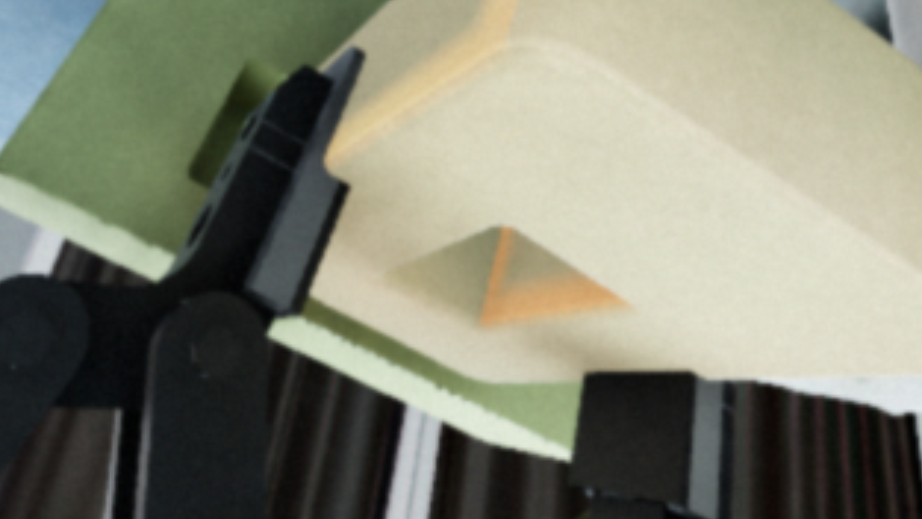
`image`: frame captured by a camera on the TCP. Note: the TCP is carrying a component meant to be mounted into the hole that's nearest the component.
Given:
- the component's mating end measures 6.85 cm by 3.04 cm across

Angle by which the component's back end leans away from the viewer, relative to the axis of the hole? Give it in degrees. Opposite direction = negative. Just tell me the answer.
4

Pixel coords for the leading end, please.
(371, 248)

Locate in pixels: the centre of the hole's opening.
(352, 185)

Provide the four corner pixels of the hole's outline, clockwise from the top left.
(249, 54), (493, 192), (457, 318), (183, 176)

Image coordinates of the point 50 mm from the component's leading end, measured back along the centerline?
(514, 204)

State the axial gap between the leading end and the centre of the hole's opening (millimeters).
4.3 mm

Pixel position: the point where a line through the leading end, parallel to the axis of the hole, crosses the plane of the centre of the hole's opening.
(363, 250)

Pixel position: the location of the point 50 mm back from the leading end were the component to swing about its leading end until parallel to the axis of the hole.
(501, 215)
